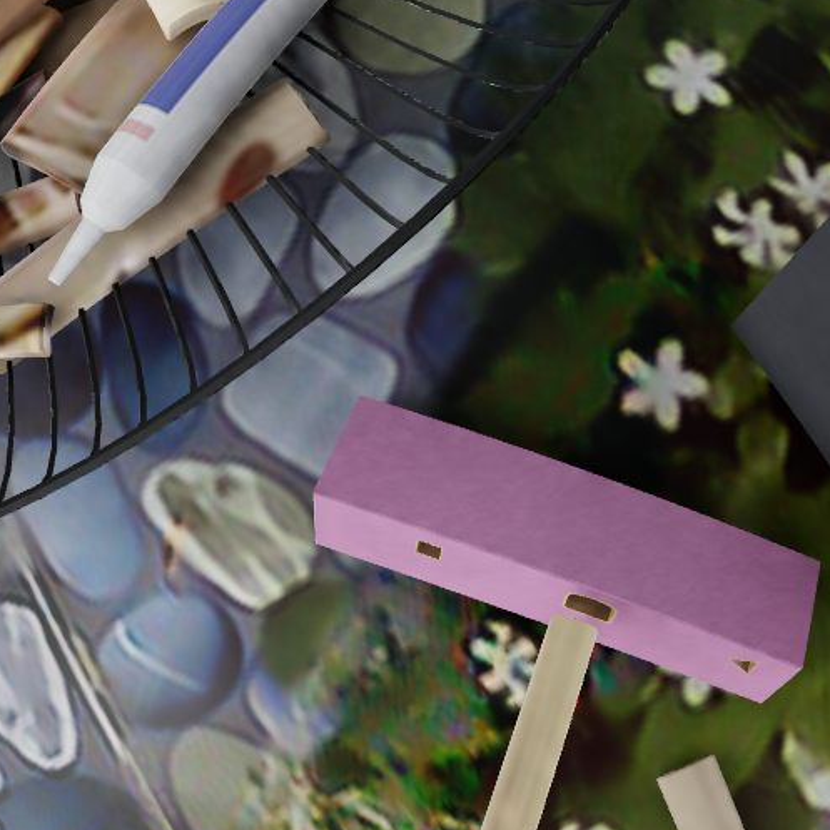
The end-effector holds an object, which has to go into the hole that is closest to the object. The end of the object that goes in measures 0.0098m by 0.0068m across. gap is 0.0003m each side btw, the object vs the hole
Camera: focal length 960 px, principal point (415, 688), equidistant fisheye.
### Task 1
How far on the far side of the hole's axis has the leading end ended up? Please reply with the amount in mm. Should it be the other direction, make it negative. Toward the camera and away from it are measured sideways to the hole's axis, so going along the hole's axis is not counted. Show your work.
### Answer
Leading end at (574, 623), hole at (590, 607)
Gap along the axis ≈ 7.9 mm
Pushed straight in, it lands at (584, 591)
Its miss has a component of 13.8 px toward the camera
Scale that way ≈ 2.27 px/mm
Offset = 13.8 / 2.27 = 6.1 mm
So: -6.1

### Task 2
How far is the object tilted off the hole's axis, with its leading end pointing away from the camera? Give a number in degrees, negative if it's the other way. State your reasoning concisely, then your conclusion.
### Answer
If it were straight, the object would be seen about 63° from end-on
It's seen about 63° from end-on
Its rear end leans 63 - 63 = 0°
So: 0

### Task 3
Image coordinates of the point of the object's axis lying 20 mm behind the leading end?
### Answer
(548, 710)

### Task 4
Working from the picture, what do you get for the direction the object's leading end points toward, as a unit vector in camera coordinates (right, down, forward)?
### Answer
[0.33, -0.88, 0.35]

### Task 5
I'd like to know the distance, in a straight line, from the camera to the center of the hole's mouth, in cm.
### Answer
20.5 cm

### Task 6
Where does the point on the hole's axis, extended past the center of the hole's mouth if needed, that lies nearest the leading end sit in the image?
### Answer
(580, 638)
